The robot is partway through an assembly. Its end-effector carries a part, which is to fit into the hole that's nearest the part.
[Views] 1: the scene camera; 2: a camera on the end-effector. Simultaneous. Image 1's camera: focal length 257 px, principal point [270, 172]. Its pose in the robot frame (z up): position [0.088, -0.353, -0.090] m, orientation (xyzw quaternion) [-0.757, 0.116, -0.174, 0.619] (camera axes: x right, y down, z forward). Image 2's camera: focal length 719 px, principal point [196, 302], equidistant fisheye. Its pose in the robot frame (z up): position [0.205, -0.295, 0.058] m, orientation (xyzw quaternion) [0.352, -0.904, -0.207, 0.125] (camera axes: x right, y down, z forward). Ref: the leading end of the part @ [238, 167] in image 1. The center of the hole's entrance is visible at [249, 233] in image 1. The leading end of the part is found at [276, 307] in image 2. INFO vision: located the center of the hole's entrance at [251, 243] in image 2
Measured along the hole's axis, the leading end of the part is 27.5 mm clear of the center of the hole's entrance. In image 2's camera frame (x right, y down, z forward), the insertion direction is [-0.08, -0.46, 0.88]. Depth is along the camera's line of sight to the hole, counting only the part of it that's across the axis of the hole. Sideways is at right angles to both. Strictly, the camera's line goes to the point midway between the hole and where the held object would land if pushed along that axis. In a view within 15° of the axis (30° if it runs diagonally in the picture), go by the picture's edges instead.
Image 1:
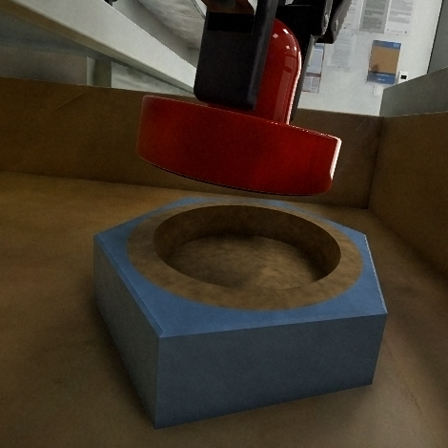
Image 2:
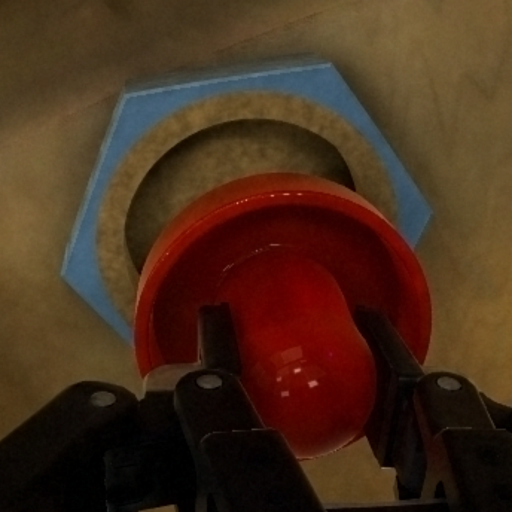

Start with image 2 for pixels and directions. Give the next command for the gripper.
Tilt the part's rear end 5° away from the viewer, pivoting on its leading end. Shift the part 7.7 mm toward the viewer. Then slide it straight in.
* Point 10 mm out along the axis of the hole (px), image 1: [252, 211]
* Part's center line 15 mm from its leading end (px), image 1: [245, 131]
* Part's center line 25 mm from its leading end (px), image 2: [290, 350]
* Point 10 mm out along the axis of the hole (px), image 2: [256, 257]
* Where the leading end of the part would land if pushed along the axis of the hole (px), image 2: [260, 264]
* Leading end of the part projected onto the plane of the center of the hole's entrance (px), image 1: [231, 231]
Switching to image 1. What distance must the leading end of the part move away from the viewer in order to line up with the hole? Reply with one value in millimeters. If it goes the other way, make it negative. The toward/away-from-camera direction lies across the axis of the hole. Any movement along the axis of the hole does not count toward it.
-0.7
